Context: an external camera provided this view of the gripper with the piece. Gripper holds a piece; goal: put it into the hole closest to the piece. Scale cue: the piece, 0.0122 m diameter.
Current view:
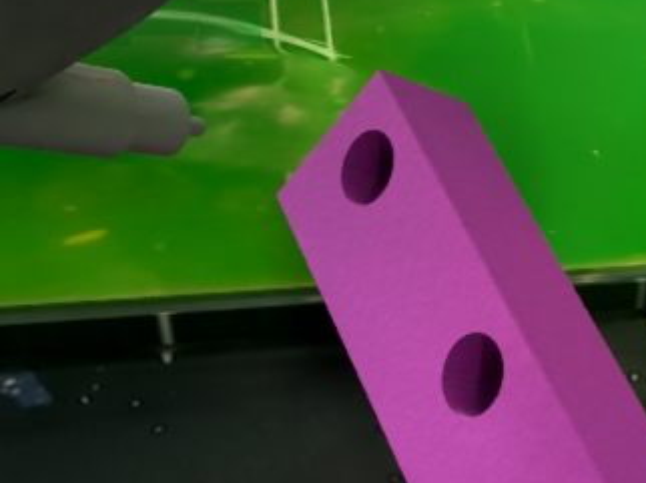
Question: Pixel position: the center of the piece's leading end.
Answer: [203, 128]
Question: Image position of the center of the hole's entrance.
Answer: [367, 167]
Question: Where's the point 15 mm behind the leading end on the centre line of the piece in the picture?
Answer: [111, 114]
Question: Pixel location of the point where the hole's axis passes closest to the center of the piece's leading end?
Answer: [196, 114]
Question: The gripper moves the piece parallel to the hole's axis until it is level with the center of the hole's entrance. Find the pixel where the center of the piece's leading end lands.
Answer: [374, 180]
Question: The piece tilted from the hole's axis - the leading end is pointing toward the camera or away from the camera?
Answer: Away
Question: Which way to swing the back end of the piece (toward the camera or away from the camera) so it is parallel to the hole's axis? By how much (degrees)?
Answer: 7 degrees away
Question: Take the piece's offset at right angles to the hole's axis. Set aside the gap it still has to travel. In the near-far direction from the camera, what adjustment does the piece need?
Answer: Move it farther from the camera.
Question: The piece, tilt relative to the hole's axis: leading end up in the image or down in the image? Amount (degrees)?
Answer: 7 degrees up
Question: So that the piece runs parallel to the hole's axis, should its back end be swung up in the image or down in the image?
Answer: Up
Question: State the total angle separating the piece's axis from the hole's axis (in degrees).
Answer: 10
